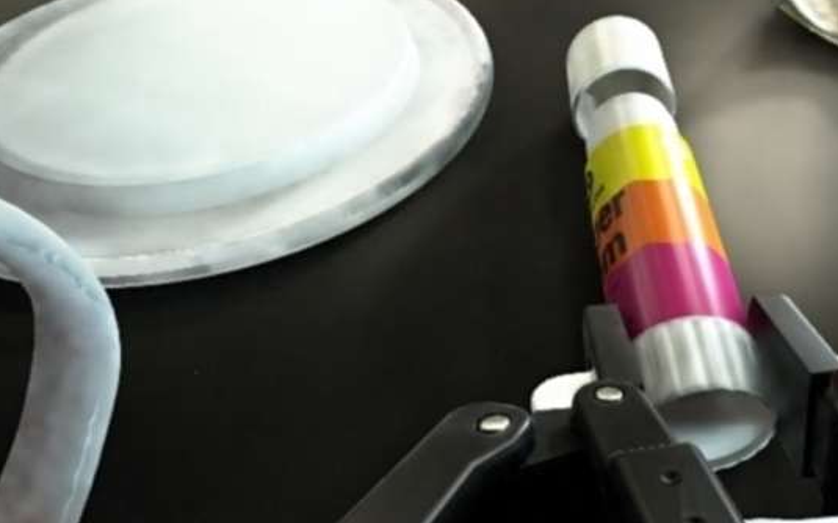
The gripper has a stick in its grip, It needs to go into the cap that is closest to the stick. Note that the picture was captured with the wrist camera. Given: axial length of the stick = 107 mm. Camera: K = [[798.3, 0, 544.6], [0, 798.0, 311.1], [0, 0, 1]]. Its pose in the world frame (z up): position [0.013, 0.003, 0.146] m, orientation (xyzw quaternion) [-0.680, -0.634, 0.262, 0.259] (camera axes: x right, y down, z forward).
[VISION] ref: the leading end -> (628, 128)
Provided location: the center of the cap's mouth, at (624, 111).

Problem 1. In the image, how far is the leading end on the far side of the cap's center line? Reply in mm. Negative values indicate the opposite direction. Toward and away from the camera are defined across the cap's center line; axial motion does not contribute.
+2.1
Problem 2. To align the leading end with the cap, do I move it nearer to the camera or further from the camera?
Nearer
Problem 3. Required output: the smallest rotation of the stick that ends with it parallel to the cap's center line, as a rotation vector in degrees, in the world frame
[0, 1, -1]
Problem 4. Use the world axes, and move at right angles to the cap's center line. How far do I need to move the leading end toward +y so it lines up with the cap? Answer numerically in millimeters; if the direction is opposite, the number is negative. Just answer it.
-0.7
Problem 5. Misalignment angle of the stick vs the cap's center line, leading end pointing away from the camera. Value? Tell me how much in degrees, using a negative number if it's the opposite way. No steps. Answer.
+0.4
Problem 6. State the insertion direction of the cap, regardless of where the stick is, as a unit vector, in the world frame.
[-1.00, 0.01, 0.00]
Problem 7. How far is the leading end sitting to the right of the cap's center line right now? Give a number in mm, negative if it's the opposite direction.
+0.3
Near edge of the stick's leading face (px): (621, 93)
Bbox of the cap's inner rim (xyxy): [576, 68, 672, 151]
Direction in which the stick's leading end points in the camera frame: [-0.07, -0.72, 0.69]
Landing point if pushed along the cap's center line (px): (626, 117)
